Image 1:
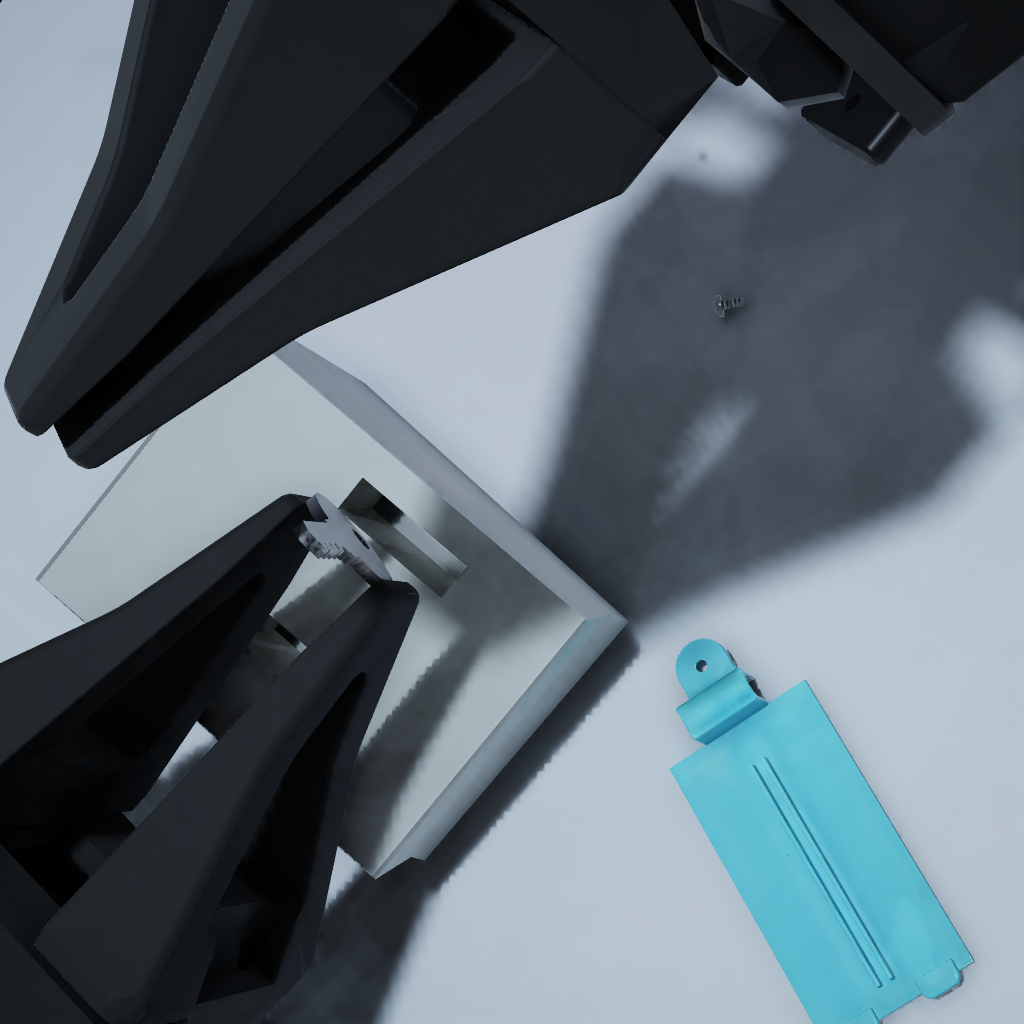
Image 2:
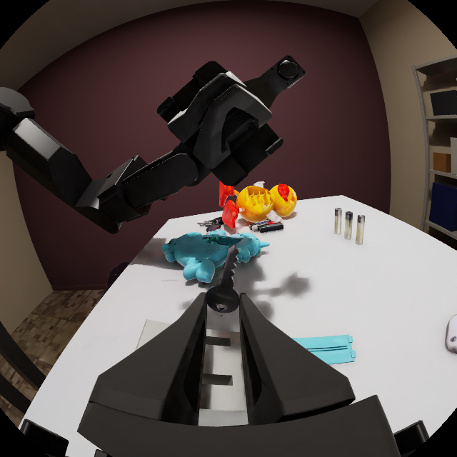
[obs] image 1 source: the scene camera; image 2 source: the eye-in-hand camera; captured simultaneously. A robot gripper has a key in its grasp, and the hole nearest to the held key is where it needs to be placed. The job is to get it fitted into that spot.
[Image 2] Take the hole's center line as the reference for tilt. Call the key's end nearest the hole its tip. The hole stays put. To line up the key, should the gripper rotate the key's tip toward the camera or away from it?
Rotate the tip 3.8° away from the camera.
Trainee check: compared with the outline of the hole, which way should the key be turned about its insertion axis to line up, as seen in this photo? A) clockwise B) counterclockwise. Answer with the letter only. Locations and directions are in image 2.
B
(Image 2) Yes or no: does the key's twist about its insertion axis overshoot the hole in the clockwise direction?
Yes
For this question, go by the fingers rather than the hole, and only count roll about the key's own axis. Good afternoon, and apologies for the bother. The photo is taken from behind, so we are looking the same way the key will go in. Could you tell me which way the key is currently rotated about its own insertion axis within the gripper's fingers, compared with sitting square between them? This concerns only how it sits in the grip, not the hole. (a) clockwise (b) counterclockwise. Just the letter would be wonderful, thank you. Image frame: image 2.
a
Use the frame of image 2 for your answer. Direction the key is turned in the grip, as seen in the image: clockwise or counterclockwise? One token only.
clockwise
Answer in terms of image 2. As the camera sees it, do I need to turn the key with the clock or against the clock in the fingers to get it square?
against
